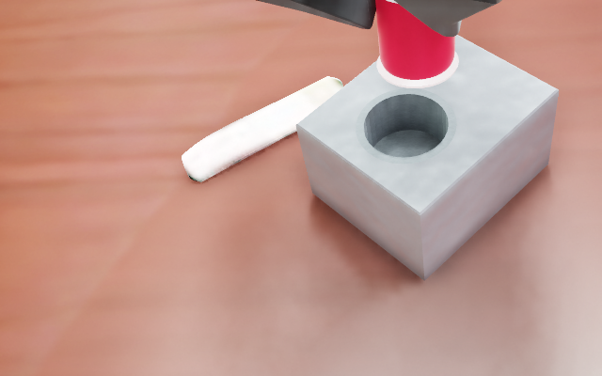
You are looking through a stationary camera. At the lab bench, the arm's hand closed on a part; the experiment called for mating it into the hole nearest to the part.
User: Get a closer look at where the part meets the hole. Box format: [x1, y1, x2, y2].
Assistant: [290, 0, 520, 230]
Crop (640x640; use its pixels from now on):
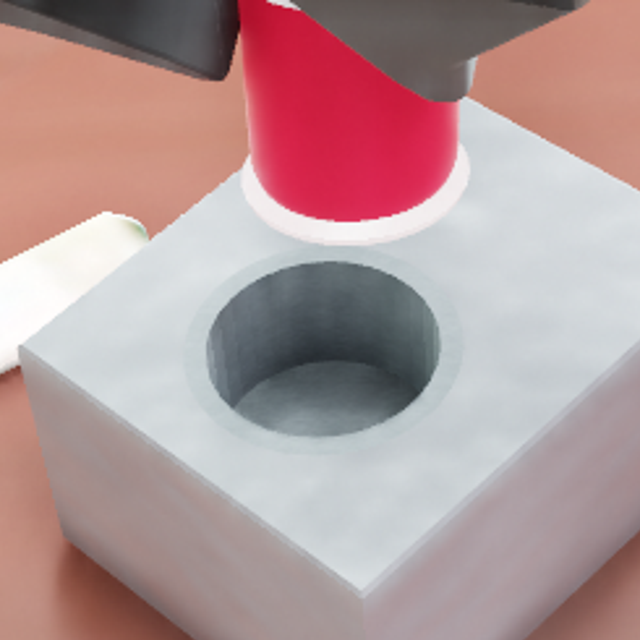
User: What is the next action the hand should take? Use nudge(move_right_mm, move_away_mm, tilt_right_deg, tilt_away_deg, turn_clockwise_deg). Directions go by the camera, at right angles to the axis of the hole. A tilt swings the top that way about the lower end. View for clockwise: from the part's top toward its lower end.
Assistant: nudge(-4.5, -6.0, -1, -9, 0)
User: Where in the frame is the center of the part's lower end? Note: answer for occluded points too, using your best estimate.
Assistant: x=354, y=179
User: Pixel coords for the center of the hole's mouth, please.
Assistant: x=321, y=346
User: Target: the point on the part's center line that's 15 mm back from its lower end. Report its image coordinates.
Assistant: x=350, y=51
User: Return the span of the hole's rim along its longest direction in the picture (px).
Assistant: 236 px
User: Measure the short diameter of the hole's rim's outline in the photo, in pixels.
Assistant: 175 px
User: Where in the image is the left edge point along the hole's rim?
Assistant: x=204, y=355
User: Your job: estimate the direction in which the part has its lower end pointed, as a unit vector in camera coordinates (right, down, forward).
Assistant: [0.13, 0.72, 0.69]
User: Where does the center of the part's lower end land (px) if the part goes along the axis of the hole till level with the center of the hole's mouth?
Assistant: x=361, y=301
